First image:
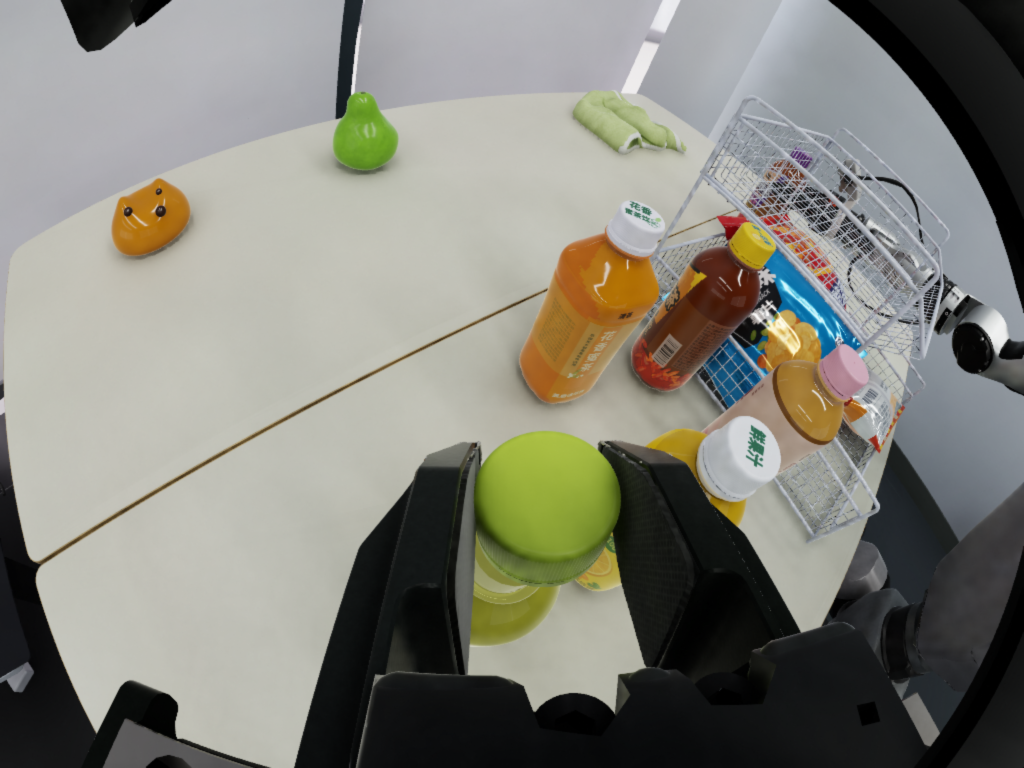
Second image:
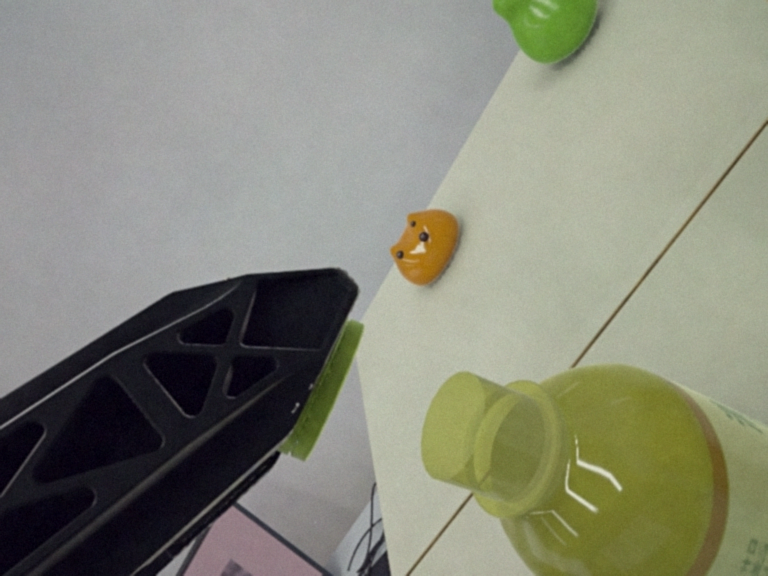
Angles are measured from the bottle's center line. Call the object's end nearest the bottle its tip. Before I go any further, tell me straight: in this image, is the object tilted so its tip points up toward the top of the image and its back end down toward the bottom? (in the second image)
No
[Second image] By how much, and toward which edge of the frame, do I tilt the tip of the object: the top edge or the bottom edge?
4° toward the top edge
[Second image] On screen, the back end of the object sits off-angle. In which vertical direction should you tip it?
Down
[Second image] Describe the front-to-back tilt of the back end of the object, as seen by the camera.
Leaning away from the camera
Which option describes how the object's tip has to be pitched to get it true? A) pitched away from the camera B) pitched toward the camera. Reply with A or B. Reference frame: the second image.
A
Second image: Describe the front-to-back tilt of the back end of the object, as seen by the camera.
Leaning away from the camera
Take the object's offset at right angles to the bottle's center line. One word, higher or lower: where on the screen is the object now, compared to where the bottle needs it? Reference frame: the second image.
lower
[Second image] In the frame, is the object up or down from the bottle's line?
It's down from the line in the frame.
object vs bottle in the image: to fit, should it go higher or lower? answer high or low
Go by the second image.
high
